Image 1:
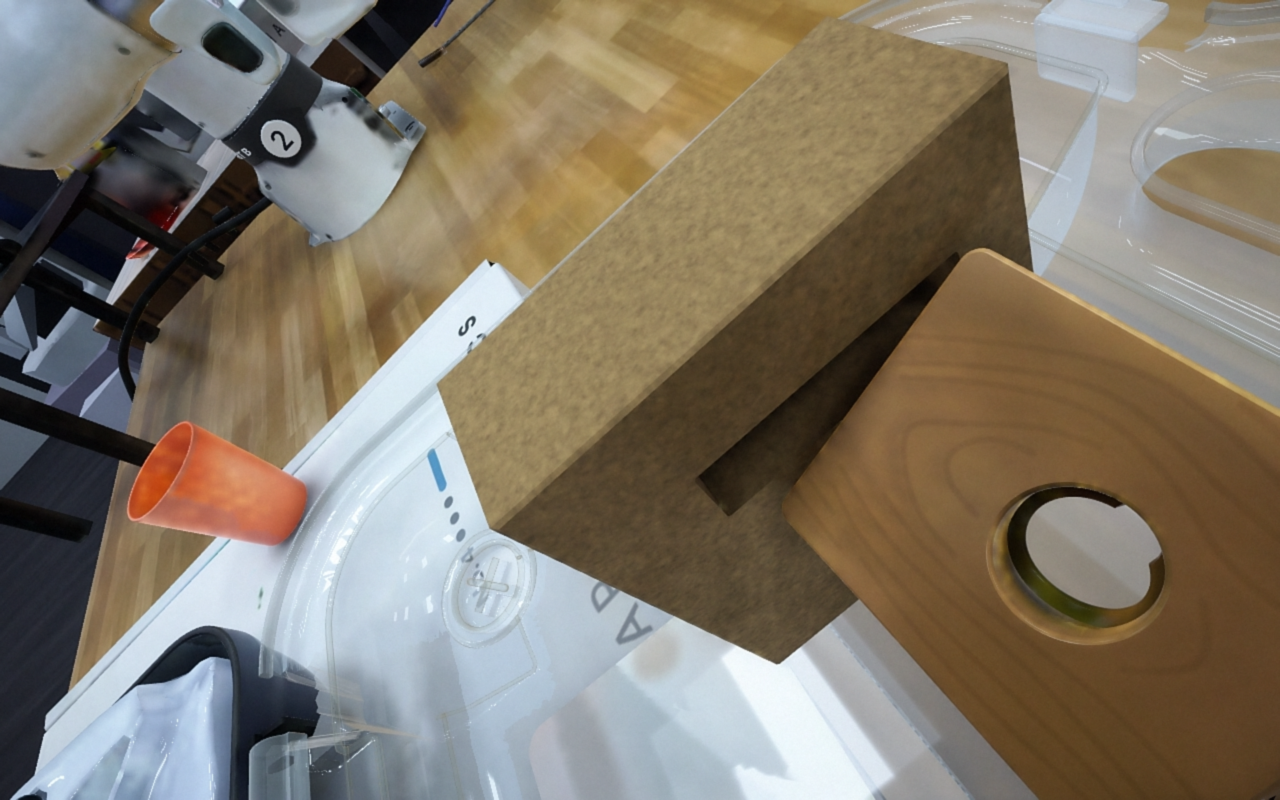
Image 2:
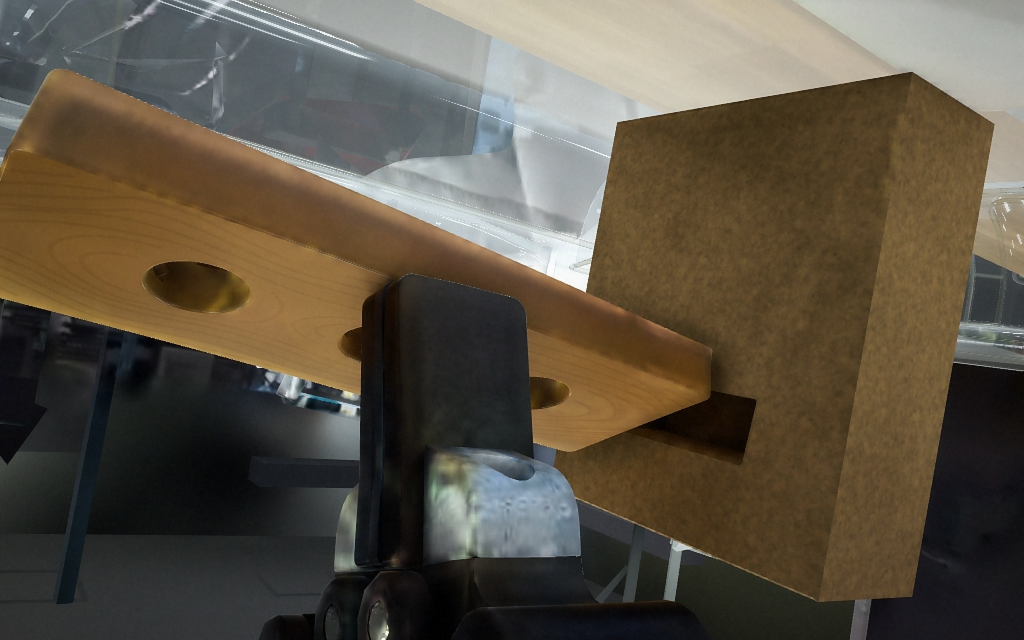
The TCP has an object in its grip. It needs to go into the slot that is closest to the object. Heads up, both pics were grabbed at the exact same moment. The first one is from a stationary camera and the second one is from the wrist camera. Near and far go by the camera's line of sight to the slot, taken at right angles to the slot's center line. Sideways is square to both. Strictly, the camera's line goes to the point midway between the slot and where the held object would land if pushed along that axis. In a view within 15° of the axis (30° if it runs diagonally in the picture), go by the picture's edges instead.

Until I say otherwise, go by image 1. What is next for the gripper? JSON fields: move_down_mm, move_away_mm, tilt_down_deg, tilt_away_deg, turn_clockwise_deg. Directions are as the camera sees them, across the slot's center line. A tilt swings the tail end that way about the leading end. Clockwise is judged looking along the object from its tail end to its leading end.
{"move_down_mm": 3.2, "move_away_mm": -0.8, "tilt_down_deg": 1, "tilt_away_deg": -9, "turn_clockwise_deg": 28}

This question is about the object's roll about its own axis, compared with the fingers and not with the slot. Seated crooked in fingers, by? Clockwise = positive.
-5°

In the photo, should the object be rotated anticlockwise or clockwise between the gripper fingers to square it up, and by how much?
It should be rotated 5° clockwise between the fingers.
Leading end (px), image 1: [870, 391]
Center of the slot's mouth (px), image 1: [834, 394]
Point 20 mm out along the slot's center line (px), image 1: [951, 499]
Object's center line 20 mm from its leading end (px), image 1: [1008, 502]
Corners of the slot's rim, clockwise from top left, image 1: [688, 484], [957, 250], [972, 308], [729, 517]
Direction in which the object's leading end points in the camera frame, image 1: [-0.54, -0.61, 0.59]
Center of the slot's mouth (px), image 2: [664, 411]
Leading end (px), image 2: [642, 406]
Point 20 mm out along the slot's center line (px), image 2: [589, 401]
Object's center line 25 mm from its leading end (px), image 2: [546, 372]
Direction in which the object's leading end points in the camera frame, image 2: [0.80, 0.31, 0.52]
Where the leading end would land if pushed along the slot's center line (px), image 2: [653, 407]
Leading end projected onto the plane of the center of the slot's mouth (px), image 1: [854, 377]
